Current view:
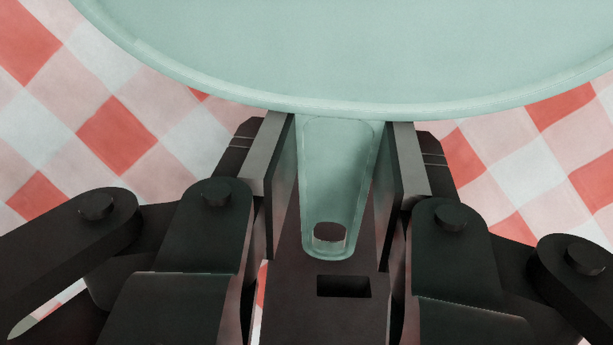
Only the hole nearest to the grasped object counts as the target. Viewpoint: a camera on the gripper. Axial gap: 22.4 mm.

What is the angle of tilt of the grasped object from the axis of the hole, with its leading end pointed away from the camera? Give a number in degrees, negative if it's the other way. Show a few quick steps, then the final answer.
Leading end at x=327, y=252
50 mm back along its center line: x=334, y=174
If it were straight, that would be at x=338, y=153
The difference has a component of 19.1 px towards the camera
At about 1.96 px/mm, that's 19.1 / 1.96 = 9.7 mm
Its tail end leans asin(9.7 / 50) = 11° that way, so its leading end points away from the camera
So: 11
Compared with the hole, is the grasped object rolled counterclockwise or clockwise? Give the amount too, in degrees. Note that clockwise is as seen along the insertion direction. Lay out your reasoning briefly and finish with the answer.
Across its leading end, its midline runs from x=314, y=250 to x=340, y=253
Matched to the hole, that would run from x=314, y=252 to x=340, y=252
So it's rolled about 6° clockwise
So: clockwise, 6°
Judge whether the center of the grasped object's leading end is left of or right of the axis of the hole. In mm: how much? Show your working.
Leading end at x=327, y=252, hole at x=343, y=285
Gap along the axis ≈ 22.4 mm
Pushed straight in, it lands at x=324, y=284
Its miss has a component of 19.4 px left
Scale that way ≈ 2.28 px/mm
Offset = 19.4 / 2.28 = 8.5 mm
So: left, 8.5 mm
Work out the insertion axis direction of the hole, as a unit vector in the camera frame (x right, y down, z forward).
[-0.03, 0.77, 0.64]
